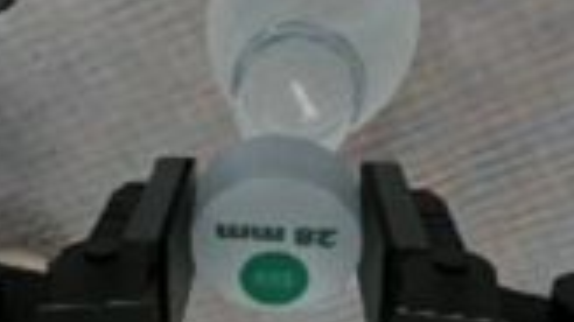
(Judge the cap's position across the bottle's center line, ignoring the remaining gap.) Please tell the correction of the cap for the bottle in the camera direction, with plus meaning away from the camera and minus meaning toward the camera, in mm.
-5 mm

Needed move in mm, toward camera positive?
5 mm

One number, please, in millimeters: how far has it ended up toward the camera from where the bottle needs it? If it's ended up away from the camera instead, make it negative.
-5 mm

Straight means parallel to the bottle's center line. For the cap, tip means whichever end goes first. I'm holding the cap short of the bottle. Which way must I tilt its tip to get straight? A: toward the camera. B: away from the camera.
B

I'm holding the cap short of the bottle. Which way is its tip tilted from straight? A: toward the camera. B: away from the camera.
A

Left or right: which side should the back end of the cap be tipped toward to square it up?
Left

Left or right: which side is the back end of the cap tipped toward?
Right

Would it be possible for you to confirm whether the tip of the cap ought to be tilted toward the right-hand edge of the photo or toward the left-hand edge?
It ought to be tilted toward the right-hand edge.
